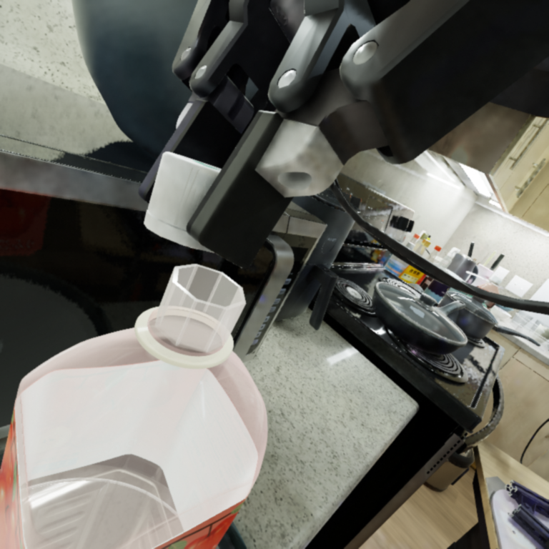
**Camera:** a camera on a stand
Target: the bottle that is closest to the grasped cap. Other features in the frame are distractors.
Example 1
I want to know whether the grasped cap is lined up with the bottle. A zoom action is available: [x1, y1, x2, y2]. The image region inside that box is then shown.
[80, 160, 320, 400]
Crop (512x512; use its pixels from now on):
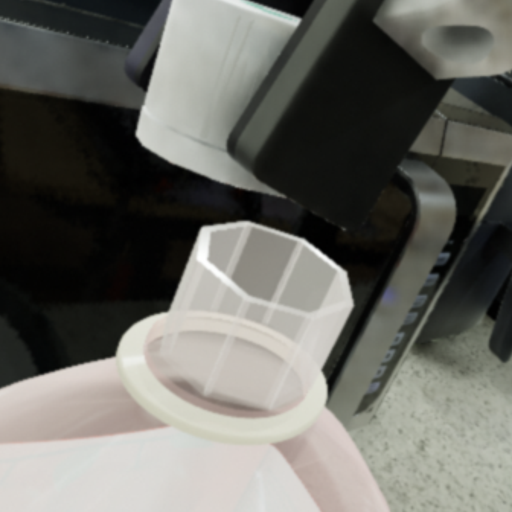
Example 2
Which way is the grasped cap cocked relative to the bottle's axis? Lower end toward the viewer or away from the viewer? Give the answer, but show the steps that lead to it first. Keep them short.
If it were straight, the grasped cap would be seen about 69° from end-on
It's seen about 75° from end-on
Its top leans 75 - 69 = 6° away from the viewer, so its lower end points toward the viewer
So: Toward
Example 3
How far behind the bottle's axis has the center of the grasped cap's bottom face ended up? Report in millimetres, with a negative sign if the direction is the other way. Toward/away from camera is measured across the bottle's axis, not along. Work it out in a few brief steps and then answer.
Lower end at [246, 165], bottle at [278, 266]
Gap along the axis ≈ 9.6 mm
Pushed straight on, it lands at [224, 218]
Its miss has a component of 24.2 px away from the viewer
Scale that way ≈ 2.9 px/mm
Offset = 24.2 / 2.9 = 8.3 mm
So: 8.3
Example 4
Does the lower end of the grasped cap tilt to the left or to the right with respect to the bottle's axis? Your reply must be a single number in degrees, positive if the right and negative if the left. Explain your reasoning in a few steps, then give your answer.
Lower end at [246, 165]
20 mm back along its center line: [282, 36]
If it were straight, that would be at [295, 43]
The difference has a component of 15.7 px to the left
At about 7.26 px/mm, that's 15.7 / 7.26 = 2.2 mm
Its top leans asin(2.2 / 20) = 6° that way, so its lower end points to the right
So: 6
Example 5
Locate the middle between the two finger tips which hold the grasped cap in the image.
[229, 150]
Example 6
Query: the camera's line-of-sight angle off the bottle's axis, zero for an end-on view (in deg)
63
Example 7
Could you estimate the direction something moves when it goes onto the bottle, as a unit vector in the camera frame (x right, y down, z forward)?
[-0.44, 0.83, 0.36]
